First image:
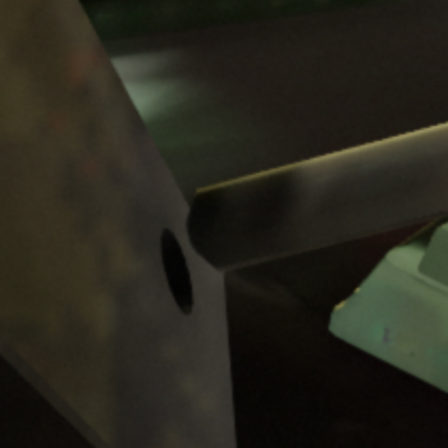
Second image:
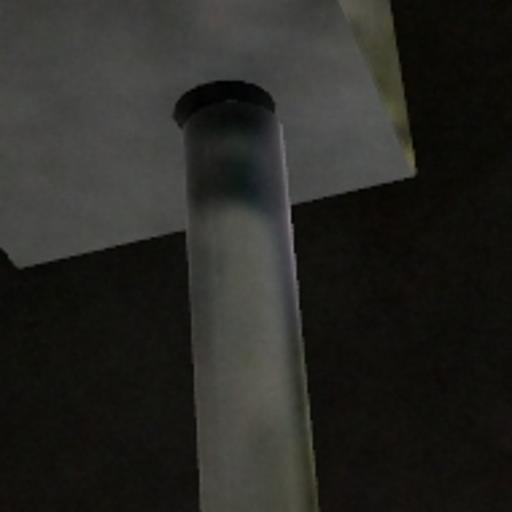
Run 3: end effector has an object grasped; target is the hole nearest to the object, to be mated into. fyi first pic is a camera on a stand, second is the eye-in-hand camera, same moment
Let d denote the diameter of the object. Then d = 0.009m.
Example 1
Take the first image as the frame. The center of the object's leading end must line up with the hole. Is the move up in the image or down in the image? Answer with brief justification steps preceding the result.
Leading end at (192, 235), hole at (177, 272)
Gap along the axis ≈ 3.1 mm
Pushed straight in, it lands at (165, 242)
Its miss has a component of 31.8 px up in the image
Scale that way ≈ 9.33 px/mm
Offset = 31.8 / 9.33 = 3.4 mm
Answer: Down
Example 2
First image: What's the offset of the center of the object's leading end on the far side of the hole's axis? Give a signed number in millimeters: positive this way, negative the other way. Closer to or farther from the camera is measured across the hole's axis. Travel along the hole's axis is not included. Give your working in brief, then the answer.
The first image: leading end at (192, 235), hole at (177, 272)
The second image: leading end at (230, 114), hole at (224, 111)
Let g be the gap along the axis, d the offset away from the first image's camera, and s the offset downward in the first image
s ≈ -3.4 mm
In the first image it looks 2.5 mm out along the axis: 0.97 g + 0.26 d = 2.5
In the second image it looks 0.5 mm across the axis (right is positive): 0.85 d - 0.53 s = 0.5
Solving: g = 3.0 mm, d = -1.5 mm
Answer: -1.5
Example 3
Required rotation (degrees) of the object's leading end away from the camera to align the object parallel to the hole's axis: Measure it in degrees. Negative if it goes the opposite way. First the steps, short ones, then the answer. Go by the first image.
If it were straight, the object would be seen about 77° from end-on
It's seen about 76° from end-on
Its tail end leans 77 - 76 = 1° toward the camera, so its leading end points away from the camera
Answer: -1
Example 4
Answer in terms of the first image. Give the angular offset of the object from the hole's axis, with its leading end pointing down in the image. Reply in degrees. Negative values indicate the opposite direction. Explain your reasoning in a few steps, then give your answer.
Leading end at (192, 235)
20 mm back along its center line: (375, 188)
If it were straight, that would be at (375, 188)
The difference has a component of 0.2 px up in the image
At about 9.8 px/mm, that's 0.2 / 9.8 = 0.0 mm
Its tail end leans asin(0.0 / 20) = 0° that way
Answer: 0
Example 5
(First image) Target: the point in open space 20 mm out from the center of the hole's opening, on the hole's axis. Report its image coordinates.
(355, 227)
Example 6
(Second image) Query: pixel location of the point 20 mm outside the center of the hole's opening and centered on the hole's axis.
(238, 294)
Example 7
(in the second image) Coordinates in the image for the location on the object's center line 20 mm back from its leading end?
(244, 303)
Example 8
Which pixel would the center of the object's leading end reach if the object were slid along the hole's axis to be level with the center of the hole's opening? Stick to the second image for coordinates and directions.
(228, 87)
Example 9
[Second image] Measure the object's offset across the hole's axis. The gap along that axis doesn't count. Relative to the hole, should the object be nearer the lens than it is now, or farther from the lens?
Farther
